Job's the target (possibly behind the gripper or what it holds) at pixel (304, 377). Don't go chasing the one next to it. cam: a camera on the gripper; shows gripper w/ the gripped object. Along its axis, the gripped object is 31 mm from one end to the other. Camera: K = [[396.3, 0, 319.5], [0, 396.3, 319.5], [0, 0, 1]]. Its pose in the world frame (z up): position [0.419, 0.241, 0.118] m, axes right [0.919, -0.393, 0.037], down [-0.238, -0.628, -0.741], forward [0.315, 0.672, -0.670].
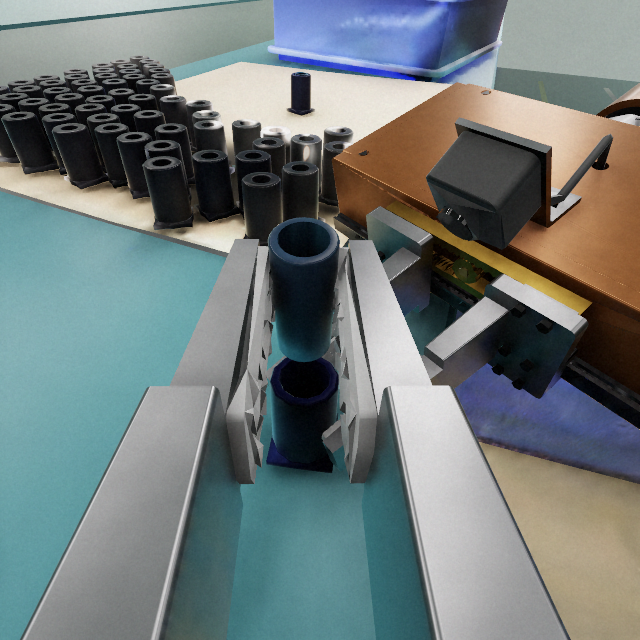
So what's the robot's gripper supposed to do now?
Tilt the gripped object's top 11° to the far side, pivoting on its bottom. Shift the gripped object 4.1 mm to the far side. Then push it straight in.

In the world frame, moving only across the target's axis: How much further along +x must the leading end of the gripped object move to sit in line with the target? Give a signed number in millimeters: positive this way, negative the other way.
1.9

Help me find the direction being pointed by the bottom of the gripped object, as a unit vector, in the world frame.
[0.08, 0.17, -0.98]

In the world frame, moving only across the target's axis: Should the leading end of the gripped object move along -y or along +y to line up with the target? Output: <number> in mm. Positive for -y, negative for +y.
-3.7

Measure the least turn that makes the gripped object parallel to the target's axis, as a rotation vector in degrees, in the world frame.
[-10, 4, 0]
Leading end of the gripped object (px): (304, 340)
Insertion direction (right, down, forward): [-0.04, 0.74, 0.67]
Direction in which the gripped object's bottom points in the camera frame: [-0.03, 0.61, 0.79]
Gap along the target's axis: 18.3 mm
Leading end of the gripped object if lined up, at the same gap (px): (305, 328)
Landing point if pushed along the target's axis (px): (303, 389)
